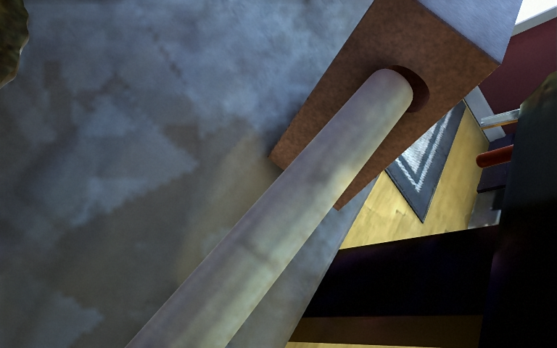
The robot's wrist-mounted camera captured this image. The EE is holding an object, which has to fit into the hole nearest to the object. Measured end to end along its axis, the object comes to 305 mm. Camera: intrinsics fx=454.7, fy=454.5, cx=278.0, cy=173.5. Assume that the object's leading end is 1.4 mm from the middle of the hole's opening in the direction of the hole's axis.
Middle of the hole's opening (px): (402, 89)
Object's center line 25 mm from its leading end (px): (342, 148)
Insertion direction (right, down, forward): [0.47, -0.62, 0.63]
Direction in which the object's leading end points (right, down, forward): [0.58, -0.64, 0.51]
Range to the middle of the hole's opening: 11.3 cm
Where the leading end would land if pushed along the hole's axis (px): (398, 79)
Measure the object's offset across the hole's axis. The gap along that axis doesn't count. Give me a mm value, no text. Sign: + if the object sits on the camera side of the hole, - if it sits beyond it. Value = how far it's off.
1.9
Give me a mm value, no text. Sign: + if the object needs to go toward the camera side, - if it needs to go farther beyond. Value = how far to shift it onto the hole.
-1.9
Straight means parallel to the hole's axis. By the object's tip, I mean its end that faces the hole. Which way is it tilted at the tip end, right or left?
right
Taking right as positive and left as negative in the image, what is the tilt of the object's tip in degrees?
6°
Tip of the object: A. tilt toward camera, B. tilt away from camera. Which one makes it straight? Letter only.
B
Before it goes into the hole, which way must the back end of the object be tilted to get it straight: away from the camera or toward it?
The back end must be tilted 8° toward the camera.
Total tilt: 9 deg
